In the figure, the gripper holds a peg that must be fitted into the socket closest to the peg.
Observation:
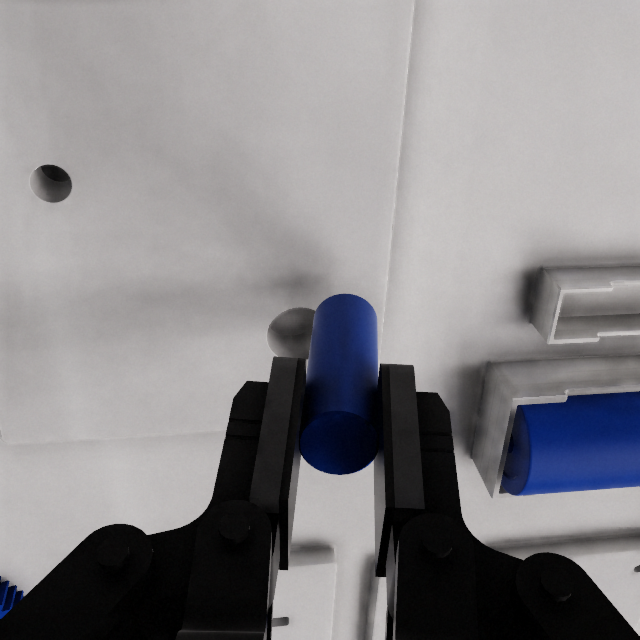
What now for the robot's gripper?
Tilt the peg's tail end 12 degrees to the right and 4 degrees away from the viewer, pivoting on its leading end. Move the peg 12.9 mm to the left and 7.4 mm away from the viewer. Then slide it straight in.
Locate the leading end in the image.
(345, 320)
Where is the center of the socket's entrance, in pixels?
(298, 335)
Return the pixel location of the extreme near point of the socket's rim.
(289, 309)
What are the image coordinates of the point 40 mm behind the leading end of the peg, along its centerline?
(339, 417)
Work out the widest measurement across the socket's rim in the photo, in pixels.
62 px
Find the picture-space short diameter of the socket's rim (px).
52 px
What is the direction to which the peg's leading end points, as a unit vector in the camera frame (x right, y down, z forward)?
[0.06, -0.50, 0.87]
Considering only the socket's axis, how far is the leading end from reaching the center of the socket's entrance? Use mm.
11.9 mm
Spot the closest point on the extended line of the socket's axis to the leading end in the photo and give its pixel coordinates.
(304, 359)
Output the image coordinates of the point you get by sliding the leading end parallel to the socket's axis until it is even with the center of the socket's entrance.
(337, 298)
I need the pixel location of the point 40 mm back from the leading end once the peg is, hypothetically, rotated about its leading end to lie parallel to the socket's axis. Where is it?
(380, 417)
